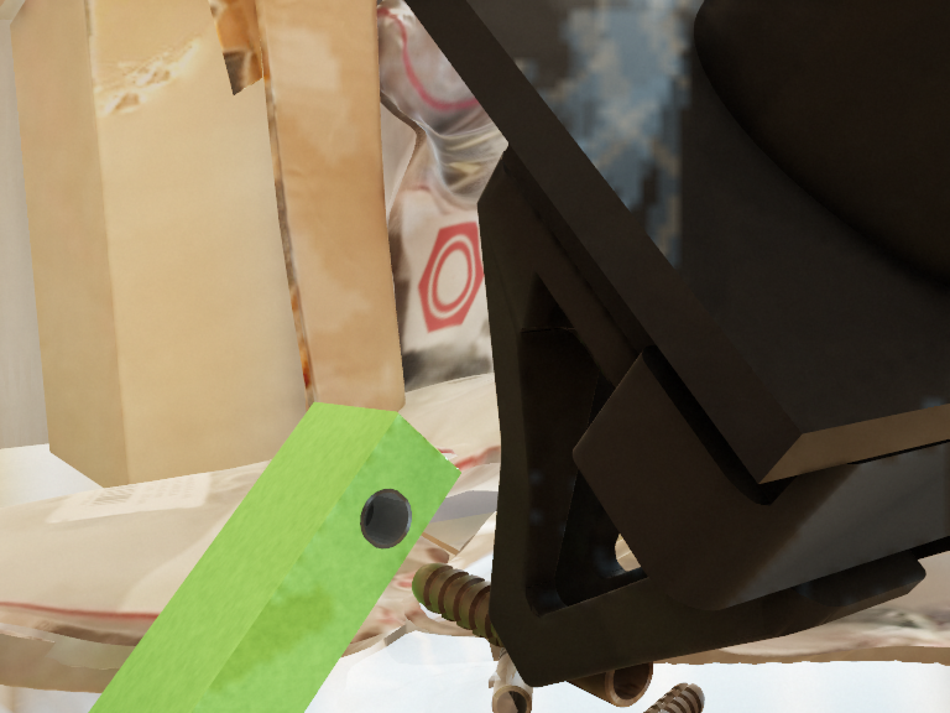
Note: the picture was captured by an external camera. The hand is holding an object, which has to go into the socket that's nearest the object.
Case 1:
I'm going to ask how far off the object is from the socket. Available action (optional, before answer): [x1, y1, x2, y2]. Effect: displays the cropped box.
[300, 460, 540, 700]
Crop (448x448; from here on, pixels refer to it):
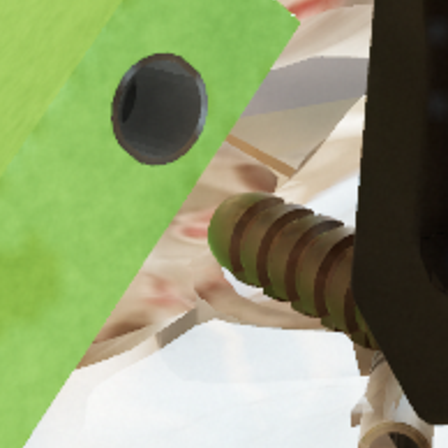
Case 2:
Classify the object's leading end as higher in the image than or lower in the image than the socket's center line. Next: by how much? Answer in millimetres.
Lower, 9.1 mm
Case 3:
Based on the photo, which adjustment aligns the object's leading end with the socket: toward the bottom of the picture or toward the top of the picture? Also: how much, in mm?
Up, 9.1 mm
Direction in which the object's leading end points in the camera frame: [-0.60, -0.11, 0.79]
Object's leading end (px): (236, 228)
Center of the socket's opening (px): (160, 109)
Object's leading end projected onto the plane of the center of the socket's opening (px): (163, 204)
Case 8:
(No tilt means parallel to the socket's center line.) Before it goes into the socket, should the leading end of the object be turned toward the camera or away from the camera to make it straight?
away
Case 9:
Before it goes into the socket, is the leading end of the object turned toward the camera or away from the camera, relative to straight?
toward
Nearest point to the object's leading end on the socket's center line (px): (232, 128)
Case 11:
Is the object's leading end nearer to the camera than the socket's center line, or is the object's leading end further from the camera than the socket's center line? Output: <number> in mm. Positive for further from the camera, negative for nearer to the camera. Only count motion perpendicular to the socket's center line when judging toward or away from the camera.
3.7
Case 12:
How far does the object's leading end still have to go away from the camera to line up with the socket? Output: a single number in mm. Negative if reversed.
-3.7
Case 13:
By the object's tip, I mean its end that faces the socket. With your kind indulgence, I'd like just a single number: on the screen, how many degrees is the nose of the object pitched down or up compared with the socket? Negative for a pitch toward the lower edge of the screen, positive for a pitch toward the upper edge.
+4°
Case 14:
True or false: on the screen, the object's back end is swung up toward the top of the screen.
False
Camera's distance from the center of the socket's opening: 23.4 cm
